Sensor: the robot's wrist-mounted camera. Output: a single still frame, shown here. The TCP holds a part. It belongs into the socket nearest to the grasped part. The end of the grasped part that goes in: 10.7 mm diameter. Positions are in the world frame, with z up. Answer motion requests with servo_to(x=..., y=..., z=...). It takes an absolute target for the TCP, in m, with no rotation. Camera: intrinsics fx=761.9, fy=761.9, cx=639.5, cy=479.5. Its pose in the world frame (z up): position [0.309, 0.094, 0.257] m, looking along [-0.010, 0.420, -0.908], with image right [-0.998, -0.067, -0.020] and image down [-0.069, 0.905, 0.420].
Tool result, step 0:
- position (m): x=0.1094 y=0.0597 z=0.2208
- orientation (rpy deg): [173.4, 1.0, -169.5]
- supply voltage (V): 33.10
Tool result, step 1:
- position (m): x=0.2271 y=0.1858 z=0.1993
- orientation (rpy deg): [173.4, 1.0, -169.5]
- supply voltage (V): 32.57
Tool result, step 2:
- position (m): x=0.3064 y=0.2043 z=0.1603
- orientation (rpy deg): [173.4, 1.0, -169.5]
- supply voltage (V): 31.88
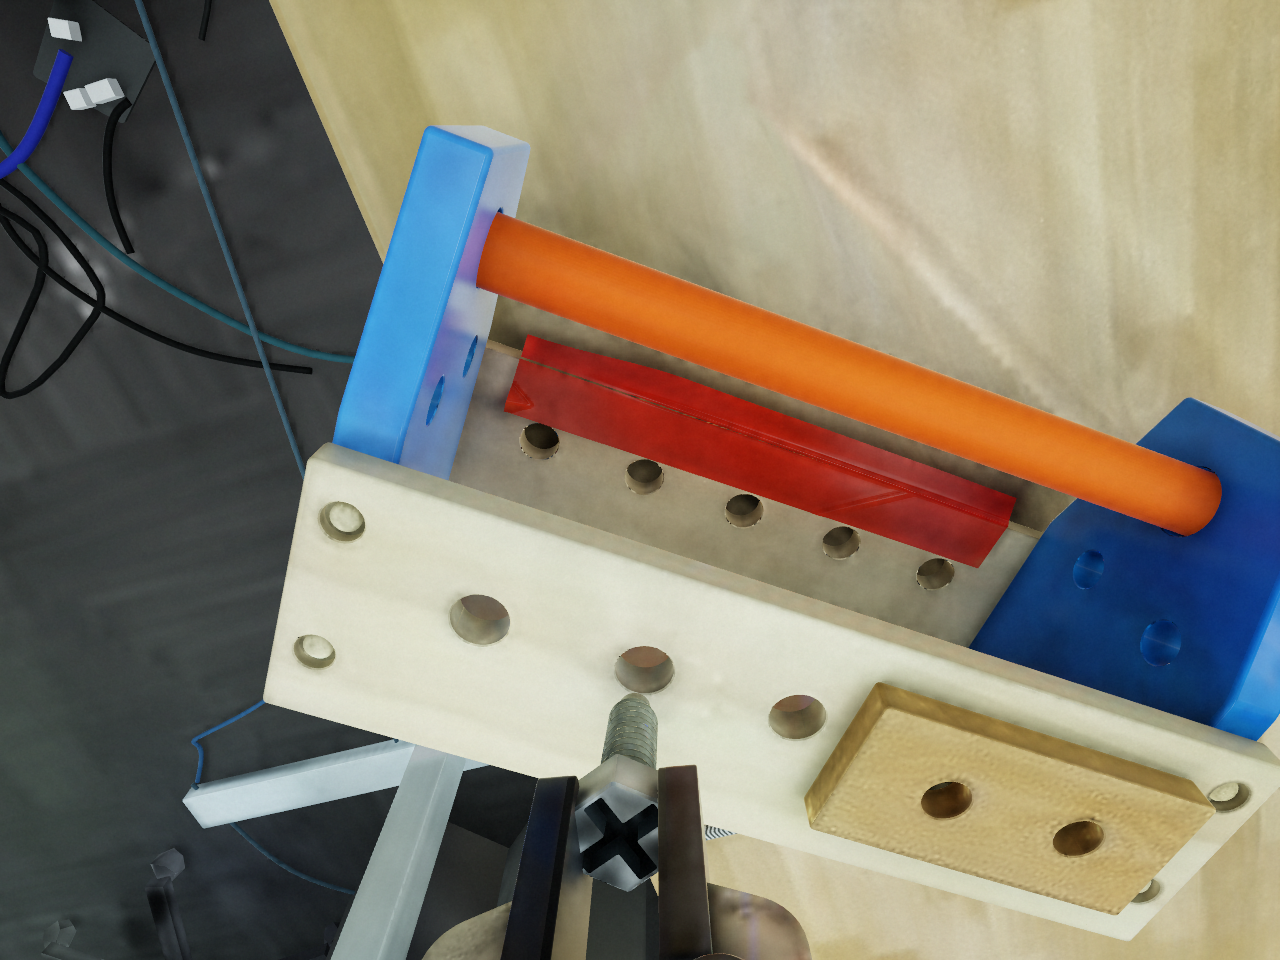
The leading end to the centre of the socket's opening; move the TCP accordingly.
servo_to(x=0.3046, y=0.1999, z=0.1527)

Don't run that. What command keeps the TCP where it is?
servo_to(x=0.3064, y=0.2043, z=0.1603)
